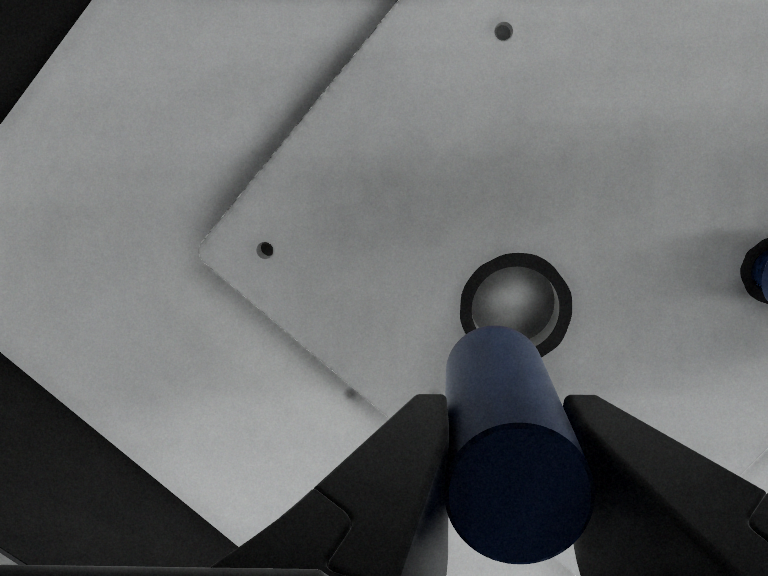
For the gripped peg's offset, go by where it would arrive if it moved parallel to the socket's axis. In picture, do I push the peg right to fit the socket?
Yes

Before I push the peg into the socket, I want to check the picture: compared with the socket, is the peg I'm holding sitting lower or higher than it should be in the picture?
lower

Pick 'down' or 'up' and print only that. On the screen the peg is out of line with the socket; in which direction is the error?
down
